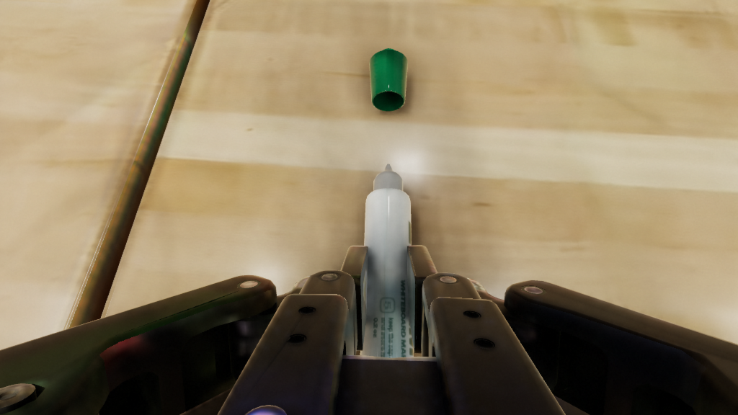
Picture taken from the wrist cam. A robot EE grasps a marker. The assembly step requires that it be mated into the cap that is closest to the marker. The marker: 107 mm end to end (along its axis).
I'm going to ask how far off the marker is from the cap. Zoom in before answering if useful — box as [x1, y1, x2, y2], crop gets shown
[250, 90, 470, 310]
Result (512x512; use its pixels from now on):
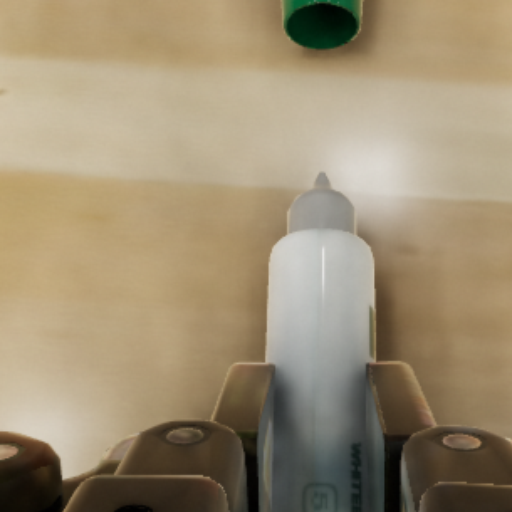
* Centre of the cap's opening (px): (321, 26)
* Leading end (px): (322, 173)
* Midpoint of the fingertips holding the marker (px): (319, 424)
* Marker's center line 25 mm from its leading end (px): (321, 303)
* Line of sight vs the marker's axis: 58°
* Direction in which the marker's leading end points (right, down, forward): [0.03, -0.91, 0.42]
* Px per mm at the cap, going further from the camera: 3.3
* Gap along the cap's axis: 33.3 mm
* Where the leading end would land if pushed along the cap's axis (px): (323, 19)

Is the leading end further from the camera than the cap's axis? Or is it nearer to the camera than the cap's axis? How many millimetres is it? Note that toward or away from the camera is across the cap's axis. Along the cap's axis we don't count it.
2.0 mm nearer

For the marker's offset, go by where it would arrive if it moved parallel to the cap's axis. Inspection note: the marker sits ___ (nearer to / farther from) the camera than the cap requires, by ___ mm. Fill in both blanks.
Nearer to, 2.0 mm

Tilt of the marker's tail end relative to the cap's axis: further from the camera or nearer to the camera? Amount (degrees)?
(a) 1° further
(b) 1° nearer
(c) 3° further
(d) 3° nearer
d

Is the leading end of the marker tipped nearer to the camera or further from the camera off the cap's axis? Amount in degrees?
3° further
